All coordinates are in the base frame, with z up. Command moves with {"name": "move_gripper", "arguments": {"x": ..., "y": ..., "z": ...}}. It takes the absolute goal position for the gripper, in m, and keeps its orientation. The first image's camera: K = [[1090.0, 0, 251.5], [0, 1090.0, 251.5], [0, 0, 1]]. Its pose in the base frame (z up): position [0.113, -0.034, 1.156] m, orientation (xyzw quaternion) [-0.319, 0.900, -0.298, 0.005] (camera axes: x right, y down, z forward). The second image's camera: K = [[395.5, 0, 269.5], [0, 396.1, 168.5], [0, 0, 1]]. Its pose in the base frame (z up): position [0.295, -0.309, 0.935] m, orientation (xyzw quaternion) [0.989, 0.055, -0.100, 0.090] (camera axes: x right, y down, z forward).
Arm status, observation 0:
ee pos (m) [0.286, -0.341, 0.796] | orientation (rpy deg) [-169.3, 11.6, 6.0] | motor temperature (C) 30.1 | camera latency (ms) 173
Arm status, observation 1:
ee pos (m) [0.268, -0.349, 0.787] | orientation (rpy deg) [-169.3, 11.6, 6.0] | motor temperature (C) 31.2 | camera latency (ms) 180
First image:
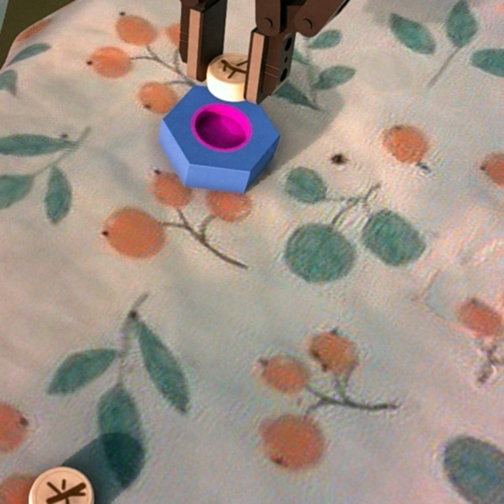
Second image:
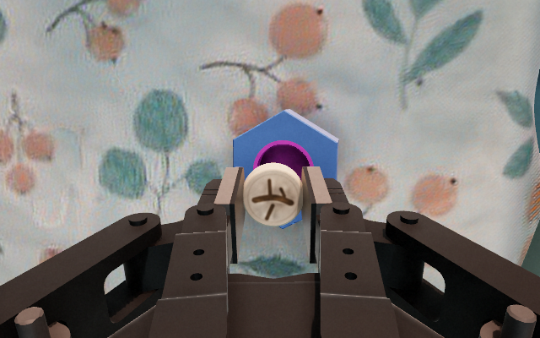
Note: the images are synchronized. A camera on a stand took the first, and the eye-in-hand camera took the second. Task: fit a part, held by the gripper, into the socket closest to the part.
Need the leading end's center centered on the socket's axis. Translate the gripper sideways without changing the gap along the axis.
{"name": "move_gripper", "arguments": {"x": 0.267, "y": -0.346, "z": 0.787}}

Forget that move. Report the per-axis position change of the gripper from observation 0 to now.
[-0.018, -0.008, -0.009]
